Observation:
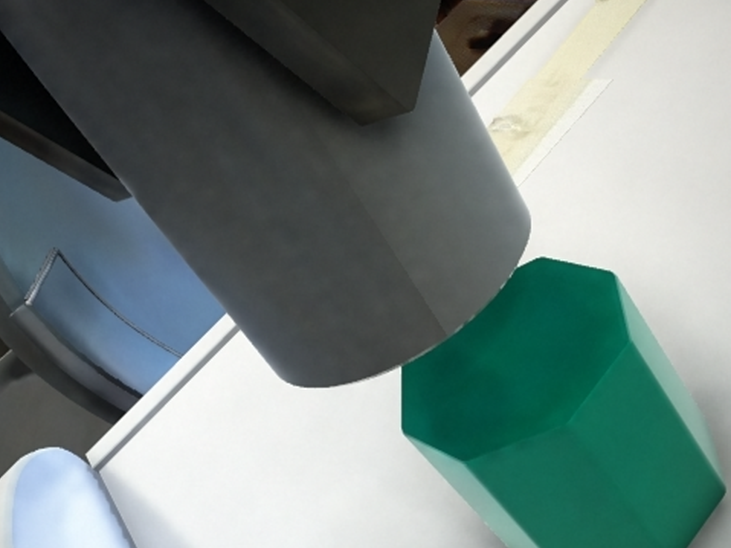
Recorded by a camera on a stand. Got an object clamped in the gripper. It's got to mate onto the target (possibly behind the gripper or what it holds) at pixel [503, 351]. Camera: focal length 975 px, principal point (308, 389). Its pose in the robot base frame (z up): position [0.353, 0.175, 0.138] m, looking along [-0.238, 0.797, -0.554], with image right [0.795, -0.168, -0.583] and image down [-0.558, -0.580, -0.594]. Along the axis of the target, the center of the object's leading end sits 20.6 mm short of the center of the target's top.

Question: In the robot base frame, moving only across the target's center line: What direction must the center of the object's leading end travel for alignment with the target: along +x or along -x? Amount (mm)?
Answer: +x, 6.7 mm

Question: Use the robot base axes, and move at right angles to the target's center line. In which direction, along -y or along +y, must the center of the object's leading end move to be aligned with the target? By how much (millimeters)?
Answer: -y, 0.5 mm

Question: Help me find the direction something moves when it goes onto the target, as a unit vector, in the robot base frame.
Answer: [0.00, 0.00, -1.00]

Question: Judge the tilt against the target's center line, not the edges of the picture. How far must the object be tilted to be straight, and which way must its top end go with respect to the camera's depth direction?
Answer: 7 degrees, top end toward the camera

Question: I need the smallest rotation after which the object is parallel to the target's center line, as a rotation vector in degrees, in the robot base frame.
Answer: [7, -4, 0]

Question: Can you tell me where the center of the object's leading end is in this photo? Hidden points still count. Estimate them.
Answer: (396, 288)

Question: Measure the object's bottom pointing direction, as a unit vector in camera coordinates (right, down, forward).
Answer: [0.54, 0.70, 0.47]

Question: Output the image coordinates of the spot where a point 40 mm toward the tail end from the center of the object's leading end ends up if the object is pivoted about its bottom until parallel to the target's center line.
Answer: (221, 74)

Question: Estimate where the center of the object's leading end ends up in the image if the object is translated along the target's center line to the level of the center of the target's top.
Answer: (466, 374)

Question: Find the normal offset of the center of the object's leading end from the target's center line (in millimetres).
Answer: 6.7 mm
